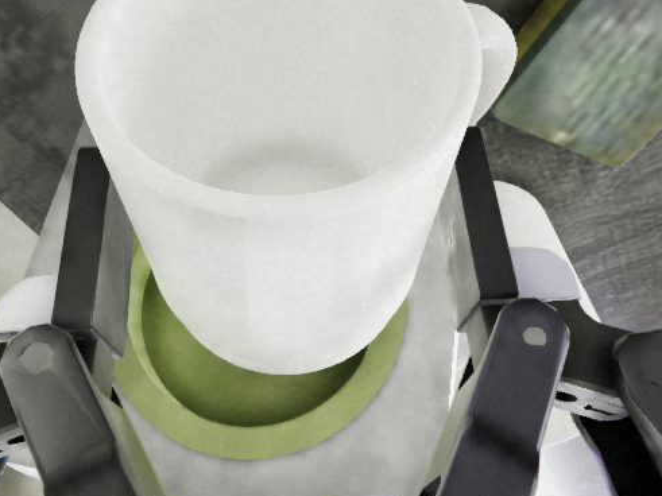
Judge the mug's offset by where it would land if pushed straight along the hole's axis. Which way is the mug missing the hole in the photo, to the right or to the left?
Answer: It's missing it to the right.

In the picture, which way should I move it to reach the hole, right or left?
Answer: left

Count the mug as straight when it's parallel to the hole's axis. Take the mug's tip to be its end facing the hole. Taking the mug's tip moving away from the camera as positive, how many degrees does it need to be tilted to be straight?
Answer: 8°

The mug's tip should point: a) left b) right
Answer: b

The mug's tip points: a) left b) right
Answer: a

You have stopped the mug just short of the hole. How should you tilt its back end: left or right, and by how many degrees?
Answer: Left, 3°

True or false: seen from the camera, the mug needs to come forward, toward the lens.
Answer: True
